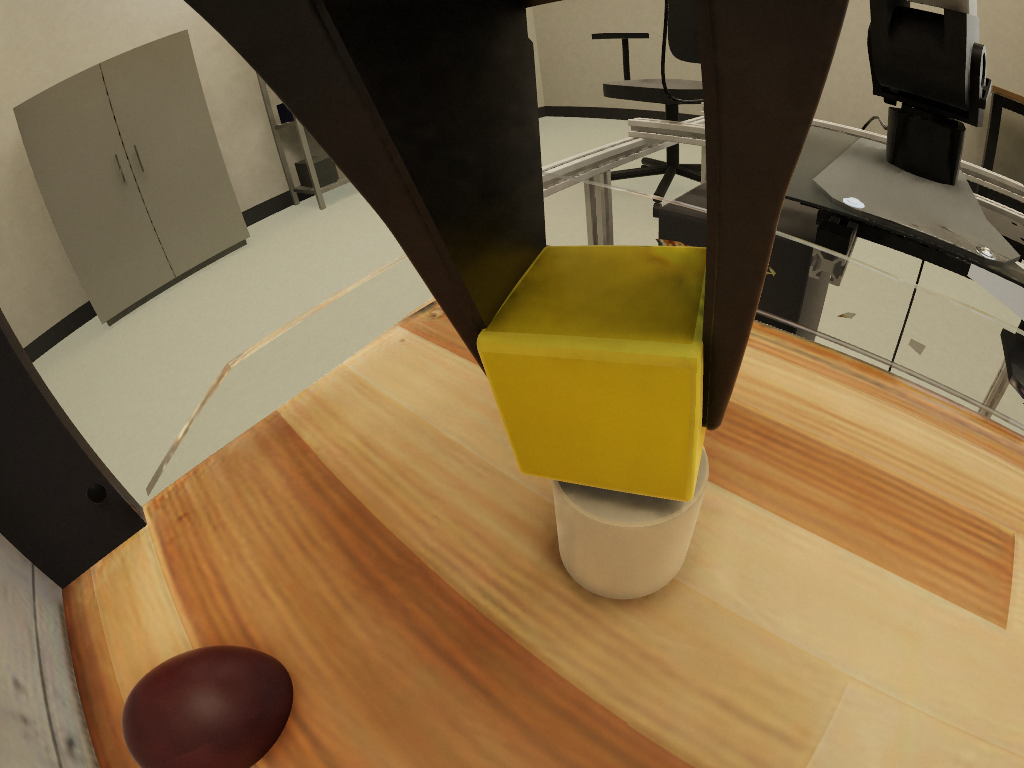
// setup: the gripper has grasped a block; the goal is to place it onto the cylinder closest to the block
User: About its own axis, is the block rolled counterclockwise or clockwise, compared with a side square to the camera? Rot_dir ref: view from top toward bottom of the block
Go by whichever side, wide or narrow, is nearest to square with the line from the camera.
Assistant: Clockwise
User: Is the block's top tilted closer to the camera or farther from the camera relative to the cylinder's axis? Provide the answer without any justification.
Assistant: Closer
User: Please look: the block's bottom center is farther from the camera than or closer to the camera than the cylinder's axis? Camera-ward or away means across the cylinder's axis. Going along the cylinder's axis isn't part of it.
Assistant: Farther
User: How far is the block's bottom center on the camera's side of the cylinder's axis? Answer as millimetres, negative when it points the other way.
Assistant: -3.7
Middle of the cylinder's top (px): (630, 457)
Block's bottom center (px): (624, 426)
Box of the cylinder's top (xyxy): [550, 403, 709, 524]
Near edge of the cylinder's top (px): (626, 525)
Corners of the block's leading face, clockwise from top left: (573, 367), (713, 380), (691, 507), (519, 477)
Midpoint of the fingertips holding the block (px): (621, 413)
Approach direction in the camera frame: [0.13, 0.76, 0.63]
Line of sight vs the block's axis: 43°
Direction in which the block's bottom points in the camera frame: [0.23, 0.74, 0.63]
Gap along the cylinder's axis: 4.0 mm
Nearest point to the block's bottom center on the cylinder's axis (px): (631, 442)
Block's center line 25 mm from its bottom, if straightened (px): (627, 304)
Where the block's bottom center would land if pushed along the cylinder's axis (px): (623, 442)
